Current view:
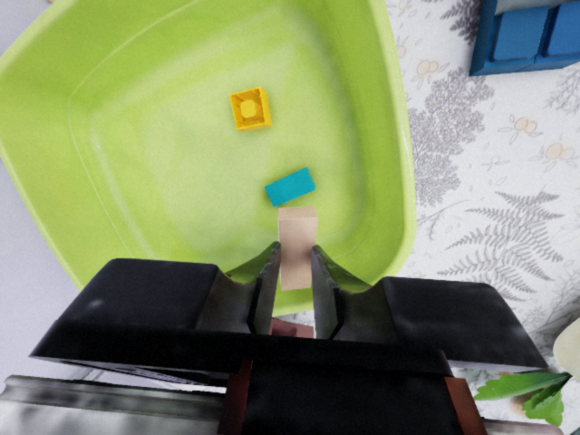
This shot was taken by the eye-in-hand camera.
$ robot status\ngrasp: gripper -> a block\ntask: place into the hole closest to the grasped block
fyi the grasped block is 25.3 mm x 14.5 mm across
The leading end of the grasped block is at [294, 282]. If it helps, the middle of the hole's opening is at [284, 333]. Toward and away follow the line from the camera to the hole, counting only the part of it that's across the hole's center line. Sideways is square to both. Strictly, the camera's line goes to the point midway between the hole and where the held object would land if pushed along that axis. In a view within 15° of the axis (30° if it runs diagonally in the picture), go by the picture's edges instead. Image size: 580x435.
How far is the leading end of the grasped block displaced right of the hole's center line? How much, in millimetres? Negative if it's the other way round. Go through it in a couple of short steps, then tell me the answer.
Leading end at [294, 282], hole at [284, 333]
Gap along the axis ≈ 79.6 mm
Pushed straight in, it lands at [277, 327]
Its miss has a component of 8.2 px left
Scale that way ≈ 0.94 px/mm
Offset = 8.2 / 0.94 = 8.7 mm
Answer: -8.7
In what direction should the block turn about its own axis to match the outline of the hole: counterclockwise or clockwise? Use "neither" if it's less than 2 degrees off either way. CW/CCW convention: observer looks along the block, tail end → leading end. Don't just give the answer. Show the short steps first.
Across its leading end, its midline runs from [280, 283] to [309, 281]
Matched to the hole, that would run from [280, 281] to [309, 283]
So it's rolled about 11° counterclockwise
Answer: clockwise
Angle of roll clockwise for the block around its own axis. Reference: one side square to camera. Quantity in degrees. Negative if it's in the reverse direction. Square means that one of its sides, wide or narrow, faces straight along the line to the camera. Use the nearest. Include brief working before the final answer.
Across its leading end, its midline runs from [280, 283] to [309, 281]
Square to the camera, that would run from [280, 281] to [309, 283]
So it's rolled about 9° counterclockwise
Answer: -9
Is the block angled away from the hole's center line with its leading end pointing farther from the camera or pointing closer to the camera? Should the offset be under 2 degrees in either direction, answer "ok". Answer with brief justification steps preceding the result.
Leading end at [294, 282]
50 mm back along its center line: [296, 240]
If it were straight, that would be at [311, 240]
The difference has a component of 4.2 px closer to the camera
At about 0.86 px/mm, that's 4.2 / 0.86 = 4.9 mm
Its tail end leans asin(4.9 / 50) = 6° that way, so its leading end points farther from the camera
Answer: farther
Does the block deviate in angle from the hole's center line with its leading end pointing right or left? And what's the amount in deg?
right, 11 degrees
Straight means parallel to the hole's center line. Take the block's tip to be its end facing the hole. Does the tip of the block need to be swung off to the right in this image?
No.
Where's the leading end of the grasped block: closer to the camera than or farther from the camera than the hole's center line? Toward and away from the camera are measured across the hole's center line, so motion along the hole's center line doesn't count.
farther
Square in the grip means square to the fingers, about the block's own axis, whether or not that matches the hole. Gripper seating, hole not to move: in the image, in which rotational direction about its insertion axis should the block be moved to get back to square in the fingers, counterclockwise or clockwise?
Clockwise
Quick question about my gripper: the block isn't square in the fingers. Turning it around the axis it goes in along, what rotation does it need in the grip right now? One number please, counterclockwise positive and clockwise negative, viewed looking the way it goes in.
-10°
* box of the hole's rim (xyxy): [270, 323, 296, 343]
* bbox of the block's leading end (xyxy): [279, 274, 310, 291]
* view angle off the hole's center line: 28 degrees
